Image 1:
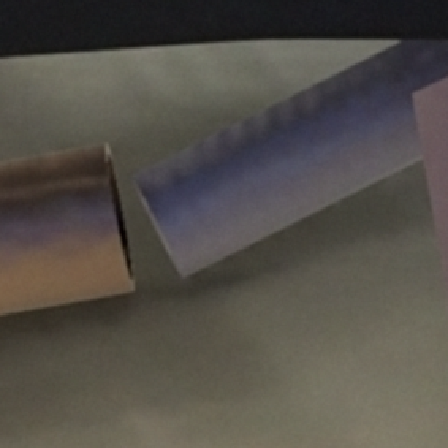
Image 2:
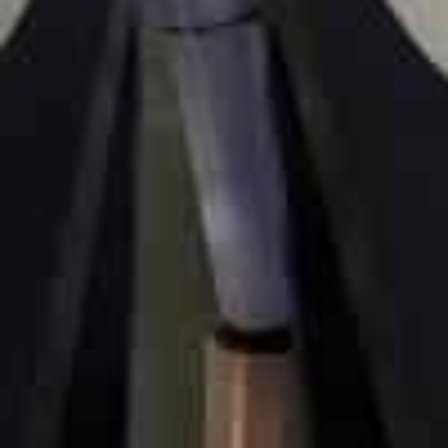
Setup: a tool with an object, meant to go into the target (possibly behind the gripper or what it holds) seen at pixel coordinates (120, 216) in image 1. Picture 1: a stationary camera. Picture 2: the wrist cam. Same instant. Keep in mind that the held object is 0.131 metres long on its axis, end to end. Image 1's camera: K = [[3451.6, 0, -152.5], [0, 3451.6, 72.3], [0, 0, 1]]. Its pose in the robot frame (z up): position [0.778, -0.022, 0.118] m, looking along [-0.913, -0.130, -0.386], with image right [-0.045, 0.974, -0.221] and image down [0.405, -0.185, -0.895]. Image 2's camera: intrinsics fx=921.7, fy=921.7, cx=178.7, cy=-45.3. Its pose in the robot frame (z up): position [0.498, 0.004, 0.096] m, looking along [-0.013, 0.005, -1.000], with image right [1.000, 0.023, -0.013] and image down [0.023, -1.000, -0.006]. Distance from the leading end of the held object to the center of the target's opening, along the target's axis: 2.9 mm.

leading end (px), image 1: (156, 227)
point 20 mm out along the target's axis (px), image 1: (347, 176)
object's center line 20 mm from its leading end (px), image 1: (362, 125)
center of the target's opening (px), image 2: (263, 335)
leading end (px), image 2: (262, 305)
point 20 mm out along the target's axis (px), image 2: (266, 167)
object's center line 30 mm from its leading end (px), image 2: (220, 73)
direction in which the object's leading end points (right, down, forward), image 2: [0.18, 0.96, 0.20]
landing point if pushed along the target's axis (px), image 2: (262, 329)
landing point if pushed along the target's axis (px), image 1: (123, 233)

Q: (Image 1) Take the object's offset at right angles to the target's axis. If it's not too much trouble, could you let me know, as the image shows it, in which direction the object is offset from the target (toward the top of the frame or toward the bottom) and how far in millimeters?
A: Toward the bottom of the frame, 1.4 mm

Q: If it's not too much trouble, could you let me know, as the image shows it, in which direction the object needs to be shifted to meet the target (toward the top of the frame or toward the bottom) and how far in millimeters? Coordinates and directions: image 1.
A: Toward the top of the frame, 1.4 mm

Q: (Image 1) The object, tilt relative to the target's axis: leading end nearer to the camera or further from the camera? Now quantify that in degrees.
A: nearer, 5.1°

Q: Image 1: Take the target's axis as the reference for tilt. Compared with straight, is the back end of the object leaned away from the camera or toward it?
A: Away from the camera

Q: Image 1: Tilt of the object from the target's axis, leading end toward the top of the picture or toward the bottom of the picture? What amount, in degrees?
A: down, 16.1°

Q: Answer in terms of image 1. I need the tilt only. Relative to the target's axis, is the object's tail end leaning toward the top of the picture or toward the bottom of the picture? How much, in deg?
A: up, 16.1°

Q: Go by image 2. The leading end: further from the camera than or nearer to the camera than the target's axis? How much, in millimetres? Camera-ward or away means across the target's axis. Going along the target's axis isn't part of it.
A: further, 1.6 mm

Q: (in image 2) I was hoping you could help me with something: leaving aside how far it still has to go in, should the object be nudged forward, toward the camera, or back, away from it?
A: forward
